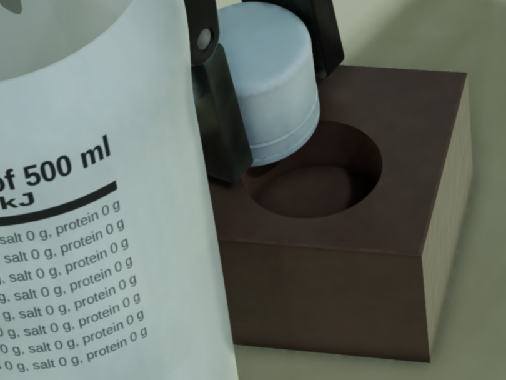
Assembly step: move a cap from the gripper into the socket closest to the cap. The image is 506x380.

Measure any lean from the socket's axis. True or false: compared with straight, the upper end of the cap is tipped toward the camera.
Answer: True

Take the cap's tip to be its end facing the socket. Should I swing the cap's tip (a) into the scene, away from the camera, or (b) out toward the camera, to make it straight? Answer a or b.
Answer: b

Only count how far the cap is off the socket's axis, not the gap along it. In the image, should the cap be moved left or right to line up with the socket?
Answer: Right

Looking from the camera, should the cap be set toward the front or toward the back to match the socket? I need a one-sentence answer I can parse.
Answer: It should be set toward the front.

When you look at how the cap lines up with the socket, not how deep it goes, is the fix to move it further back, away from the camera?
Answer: No
